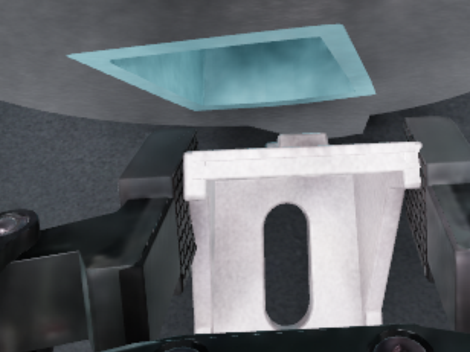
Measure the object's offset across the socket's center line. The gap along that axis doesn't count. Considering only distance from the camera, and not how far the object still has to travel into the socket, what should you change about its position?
Move it farther from the camera
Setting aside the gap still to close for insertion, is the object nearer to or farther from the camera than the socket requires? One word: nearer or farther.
nearer
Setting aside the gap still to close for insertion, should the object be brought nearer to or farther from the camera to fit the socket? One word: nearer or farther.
farther
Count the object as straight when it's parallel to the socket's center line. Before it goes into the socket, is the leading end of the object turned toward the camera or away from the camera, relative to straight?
toward
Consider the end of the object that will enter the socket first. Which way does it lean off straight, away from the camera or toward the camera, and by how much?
Toward the camera, 6°
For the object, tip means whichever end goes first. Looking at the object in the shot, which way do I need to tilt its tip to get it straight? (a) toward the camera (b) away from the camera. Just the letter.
b
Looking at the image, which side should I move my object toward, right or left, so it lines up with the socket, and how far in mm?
Left, 7.3 mm
